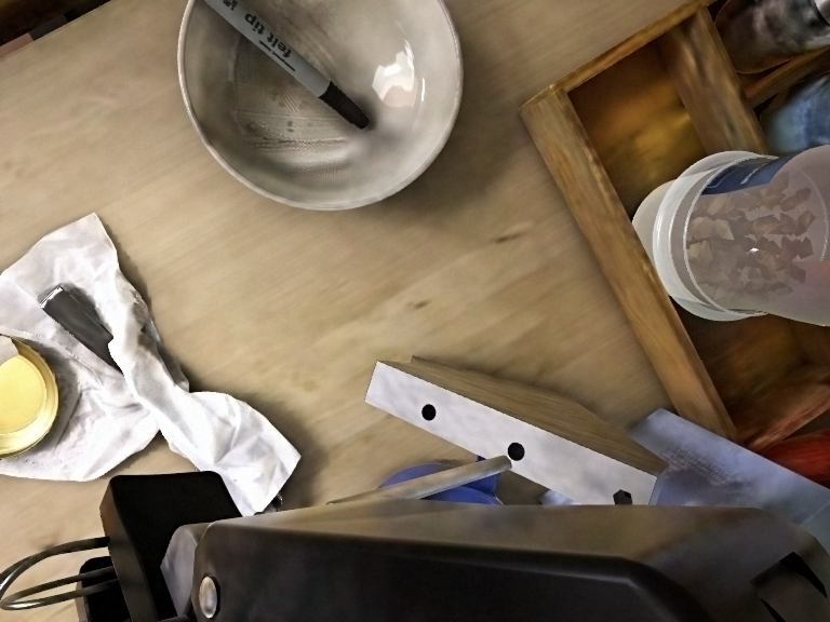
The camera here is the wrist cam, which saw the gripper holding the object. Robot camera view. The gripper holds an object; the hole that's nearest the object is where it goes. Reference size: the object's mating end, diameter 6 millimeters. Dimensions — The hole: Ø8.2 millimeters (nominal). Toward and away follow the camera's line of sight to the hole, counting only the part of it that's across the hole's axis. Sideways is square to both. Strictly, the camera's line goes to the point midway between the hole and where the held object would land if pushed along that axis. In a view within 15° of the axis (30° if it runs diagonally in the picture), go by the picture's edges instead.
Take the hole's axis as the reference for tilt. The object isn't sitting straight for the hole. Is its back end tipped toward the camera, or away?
Away
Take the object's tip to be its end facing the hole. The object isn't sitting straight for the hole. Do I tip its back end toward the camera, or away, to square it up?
Toward
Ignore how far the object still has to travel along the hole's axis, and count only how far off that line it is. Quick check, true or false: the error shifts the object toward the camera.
True
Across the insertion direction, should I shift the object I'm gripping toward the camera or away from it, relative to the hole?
I should shift it away from the camera.
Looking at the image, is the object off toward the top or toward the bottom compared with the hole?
It's off toward the bottom of the image.
